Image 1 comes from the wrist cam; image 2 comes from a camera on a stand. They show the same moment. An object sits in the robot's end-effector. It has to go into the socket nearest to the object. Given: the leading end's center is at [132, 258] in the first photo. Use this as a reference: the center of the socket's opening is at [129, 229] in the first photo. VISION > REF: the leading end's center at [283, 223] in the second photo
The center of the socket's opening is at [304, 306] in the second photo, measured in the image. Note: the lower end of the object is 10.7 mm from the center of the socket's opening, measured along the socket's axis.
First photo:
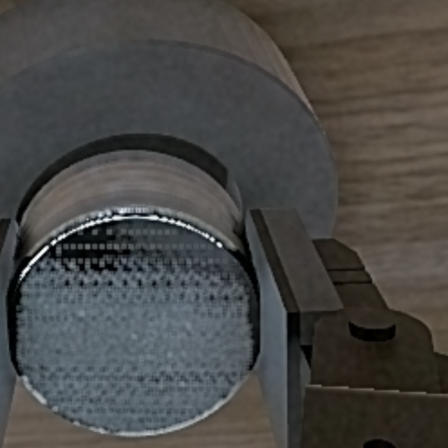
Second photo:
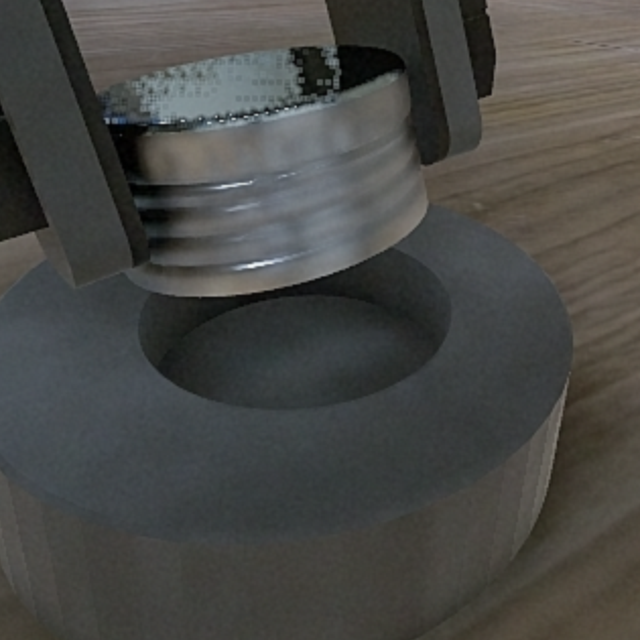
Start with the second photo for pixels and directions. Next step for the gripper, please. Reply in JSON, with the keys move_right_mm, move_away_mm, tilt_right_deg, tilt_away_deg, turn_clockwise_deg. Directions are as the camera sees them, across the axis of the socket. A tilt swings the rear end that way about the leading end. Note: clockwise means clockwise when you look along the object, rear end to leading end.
{"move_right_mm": 2.5, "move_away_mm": -2.6, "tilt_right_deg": 12, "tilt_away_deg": -8, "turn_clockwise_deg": 0}
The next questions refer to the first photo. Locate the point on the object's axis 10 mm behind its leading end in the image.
[133, 294]
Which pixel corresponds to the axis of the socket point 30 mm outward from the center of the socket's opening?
[161, 371]
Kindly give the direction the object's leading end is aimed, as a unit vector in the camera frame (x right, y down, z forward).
[-0.01, -0.29, 0.96]
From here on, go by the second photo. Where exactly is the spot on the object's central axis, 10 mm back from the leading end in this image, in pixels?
[265, 147]
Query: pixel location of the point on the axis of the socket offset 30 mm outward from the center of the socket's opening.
[306, 83]
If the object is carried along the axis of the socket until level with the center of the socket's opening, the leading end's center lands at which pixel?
[284, 296]
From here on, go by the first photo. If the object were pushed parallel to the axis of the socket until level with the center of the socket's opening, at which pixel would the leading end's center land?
[122, 213]
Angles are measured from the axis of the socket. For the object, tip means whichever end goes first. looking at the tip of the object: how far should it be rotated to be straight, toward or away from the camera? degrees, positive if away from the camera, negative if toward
-13°
